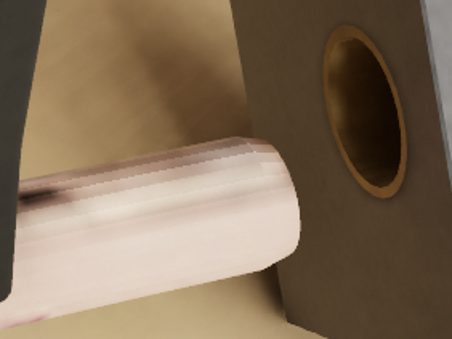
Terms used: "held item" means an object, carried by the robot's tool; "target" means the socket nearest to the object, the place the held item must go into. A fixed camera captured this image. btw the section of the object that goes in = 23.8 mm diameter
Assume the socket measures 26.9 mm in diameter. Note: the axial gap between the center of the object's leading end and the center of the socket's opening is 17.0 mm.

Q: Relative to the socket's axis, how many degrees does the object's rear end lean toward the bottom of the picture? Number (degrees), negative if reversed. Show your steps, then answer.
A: Leading end at (273, 196)
30 mm back along its center line: (113, 239)
If it were straight, that would be at (113, 241)
The difference has a component of 1.9 px toward the top of the picture
At about 5.96 px/mm, that's 1.9 / 5.96 = 0.3 mm
Its rear end leans asin(0.3 / 30) = 1° that way, so its leading end points toward the bottom of the picture
So: -1

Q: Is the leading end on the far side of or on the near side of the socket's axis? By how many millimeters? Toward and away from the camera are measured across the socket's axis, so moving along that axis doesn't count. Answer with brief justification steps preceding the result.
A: Leading end at (273, 196), socket at (363, 111)
Gap along the axis ≈ 17.0 mm
Pushed straight in, it lands at (359, 172)
Its miss has a component of 20.4 px to the far side
Scale that way ≈ 2.36 px/mm
Offset = 20.4 / 2.36 = 8.6 mm
So: far side, 8.6 mm
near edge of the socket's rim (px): (395, 102)
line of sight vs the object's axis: 67°
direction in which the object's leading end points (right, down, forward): [0.86, -0.21, 0.46]
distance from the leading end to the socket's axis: 13.2 mm
